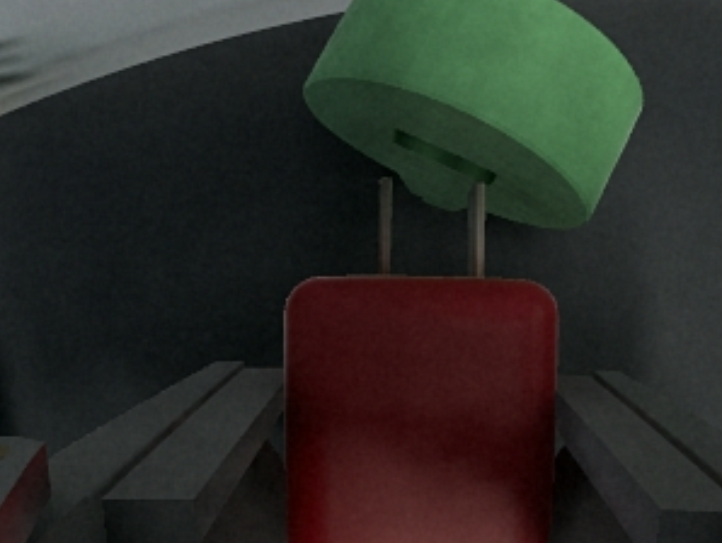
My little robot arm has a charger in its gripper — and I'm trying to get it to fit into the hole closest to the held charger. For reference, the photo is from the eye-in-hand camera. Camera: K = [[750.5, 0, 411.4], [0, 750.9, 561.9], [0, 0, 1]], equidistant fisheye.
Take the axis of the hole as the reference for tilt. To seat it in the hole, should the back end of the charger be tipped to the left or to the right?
left

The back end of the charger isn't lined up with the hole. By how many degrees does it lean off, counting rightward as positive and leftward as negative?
+24°

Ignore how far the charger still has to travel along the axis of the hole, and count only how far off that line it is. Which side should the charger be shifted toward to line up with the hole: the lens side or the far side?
the far side

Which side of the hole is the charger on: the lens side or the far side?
the lens side

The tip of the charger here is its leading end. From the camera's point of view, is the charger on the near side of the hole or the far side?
The near side.
